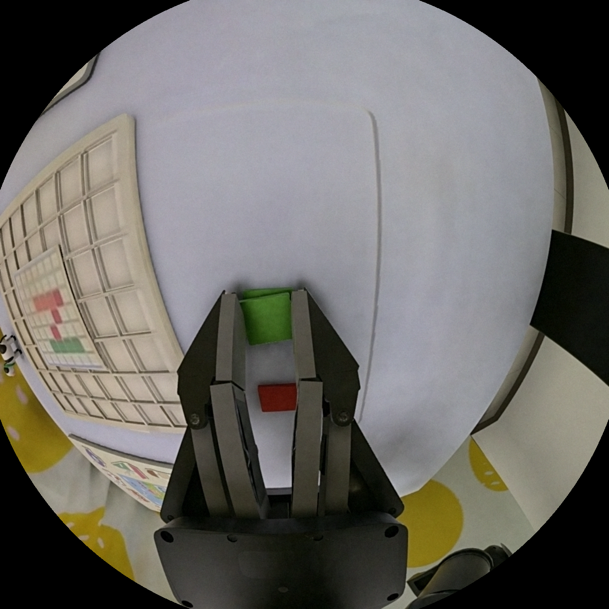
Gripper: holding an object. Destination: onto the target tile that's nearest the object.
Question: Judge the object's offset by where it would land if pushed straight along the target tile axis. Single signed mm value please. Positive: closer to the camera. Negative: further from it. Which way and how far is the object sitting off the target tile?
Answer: -2.0
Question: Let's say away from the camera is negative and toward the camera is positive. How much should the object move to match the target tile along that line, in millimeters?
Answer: +2.0 mm
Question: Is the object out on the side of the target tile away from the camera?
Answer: Yes
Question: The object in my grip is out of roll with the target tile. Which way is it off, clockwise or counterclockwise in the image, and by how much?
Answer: Counterclockwise, by 8°.
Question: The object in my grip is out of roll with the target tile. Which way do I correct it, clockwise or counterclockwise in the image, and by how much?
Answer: Clockwise, by 8°.
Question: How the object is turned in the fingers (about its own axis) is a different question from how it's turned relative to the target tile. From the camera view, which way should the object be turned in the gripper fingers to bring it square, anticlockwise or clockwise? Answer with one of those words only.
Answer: clockwise
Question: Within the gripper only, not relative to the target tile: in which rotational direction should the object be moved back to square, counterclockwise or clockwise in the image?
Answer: Clockwise
